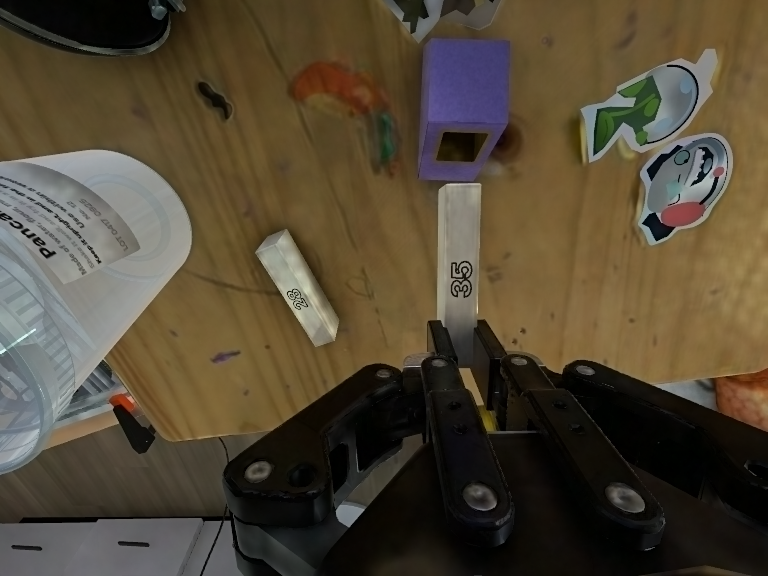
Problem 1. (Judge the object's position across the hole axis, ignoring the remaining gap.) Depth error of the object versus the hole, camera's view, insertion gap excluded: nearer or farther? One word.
nearer
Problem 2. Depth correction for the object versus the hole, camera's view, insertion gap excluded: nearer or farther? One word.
farther
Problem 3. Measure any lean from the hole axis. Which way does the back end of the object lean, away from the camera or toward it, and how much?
Away from the camera, 14 degrees.
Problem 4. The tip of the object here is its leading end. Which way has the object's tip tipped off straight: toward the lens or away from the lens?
Toward the lens, by 14°.
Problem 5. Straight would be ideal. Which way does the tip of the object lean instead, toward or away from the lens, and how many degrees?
Toward the lens, 14°
